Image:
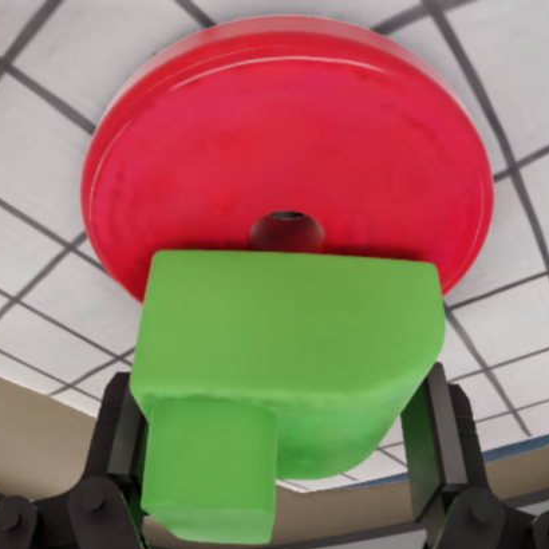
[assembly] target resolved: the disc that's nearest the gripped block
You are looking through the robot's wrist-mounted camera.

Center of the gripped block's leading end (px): (289, 328)
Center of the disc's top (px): (286, 240)
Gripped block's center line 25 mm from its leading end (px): (287, 413)
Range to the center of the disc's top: 11.8 cm
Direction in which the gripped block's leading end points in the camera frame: [0.02, -0.91, 0.42]
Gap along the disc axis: 3.4 mm
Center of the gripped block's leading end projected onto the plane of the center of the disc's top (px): (289, 317)

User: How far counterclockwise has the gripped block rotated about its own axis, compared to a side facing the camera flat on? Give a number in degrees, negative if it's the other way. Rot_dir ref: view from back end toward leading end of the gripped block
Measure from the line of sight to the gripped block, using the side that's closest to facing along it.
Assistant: -2

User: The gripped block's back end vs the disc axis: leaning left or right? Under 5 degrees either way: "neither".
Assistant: neither

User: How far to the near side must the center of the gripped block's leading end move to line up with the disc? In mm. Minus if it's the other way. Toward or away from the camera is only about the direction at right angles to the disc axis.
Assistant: 30.2

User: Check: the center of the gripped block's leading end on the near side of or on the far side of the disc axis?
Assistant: Far side

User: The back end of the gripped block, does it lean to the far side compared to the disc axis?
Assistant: Yes

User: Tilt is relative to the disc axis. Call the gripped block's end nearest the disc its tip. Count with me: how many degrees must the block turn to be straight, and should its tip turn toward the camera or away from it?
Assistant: 4 degrees, away from the camera.
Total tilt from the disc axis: 4 degrees
